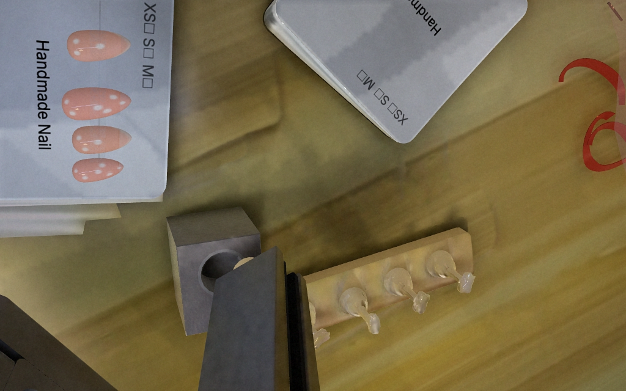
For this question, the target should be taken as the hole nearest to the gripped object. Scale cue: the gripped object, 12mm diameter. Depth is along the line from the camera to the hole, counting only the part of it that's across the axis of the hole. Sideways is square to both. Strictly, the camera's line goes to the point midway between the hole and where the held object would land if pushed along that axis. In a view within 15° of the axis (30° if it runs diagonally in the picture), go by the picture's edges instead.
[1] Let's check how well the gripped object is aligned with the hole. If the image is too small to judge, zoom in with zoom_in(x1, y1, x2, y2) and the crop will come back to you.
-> zoom_in(200, 190, 330, 320)
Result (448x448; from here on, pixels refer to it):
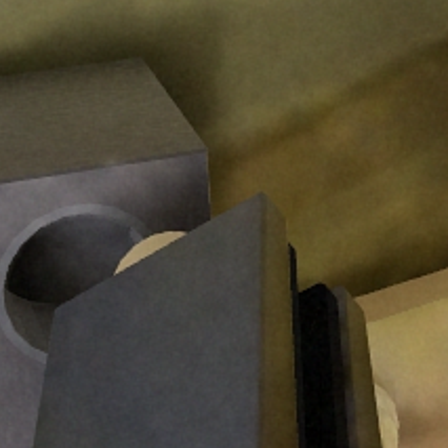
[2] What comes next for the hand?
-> Swing the gripped object's tail end 12° left, pivoting on its leading end. Shift the gripped object 7.0 mm left. Then push it straight in.
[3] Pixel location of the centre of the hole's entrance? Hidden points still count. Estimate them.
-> (81,286)
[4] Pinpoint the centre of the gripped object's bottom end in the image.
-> (166,291)
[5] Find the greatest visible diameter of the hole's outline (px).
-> 158 px
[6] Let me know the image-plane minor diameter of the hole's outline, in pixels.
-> 139 px
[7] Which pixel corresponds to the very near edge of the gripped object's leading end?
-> (140,240)
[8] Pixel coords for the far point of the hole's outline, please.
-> (114,348)
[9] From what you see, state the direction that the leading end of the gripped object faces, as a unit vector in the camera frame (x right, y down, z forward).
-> [-0.50, -0.18, 0.85]
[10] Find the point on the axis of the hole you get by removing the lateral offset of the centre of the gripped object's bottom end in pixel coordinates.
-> (100,326)
